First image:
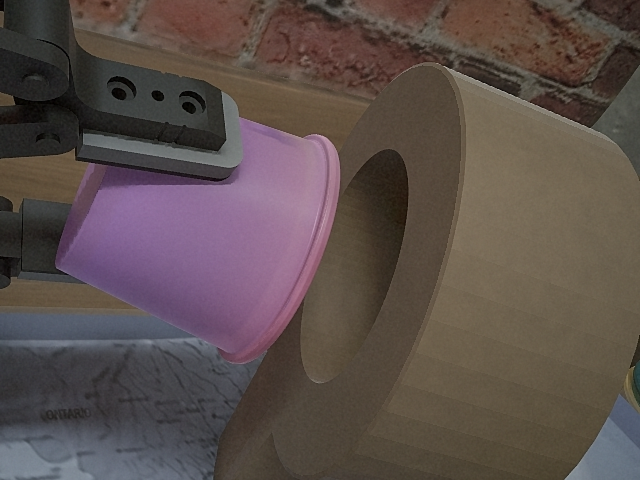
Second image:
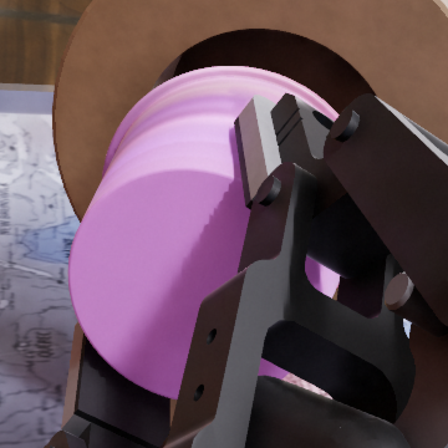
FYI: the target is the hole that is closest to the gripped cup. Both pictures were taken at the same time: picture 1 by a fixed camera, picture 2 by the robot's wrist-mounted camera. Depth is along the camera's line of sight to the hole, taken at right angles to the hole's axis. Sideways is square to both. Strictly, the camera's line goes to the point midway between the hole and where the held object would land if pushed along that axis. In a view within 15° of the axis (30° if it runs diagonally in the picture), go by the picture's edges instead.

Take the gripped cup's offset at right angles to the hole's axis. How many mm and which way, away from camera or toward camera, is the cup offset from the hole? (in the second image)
5 mm away from the camera.
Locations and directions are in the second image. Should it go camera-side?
Yes.
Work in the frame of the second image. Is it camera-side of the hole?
No.
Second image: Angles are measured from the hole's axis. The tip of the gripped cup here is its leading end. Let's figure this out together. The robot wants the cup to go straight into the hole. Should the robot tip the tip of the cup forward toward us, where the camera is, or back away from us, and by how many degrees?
Forward toward us, 6 degrees.
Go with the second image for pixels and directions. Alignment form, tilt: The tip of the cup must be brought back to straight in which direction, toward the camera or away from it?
The tip must be brought back 6° toward the camera.
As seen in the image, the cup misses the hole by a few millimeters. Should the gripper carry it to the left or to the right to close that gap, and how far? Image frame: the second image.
To the right, 1 mm
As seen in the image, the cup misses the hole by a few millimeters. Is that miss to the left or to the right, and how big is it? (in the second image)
To the left, 1 mm
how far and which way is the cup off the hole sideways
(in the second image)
1 mm left
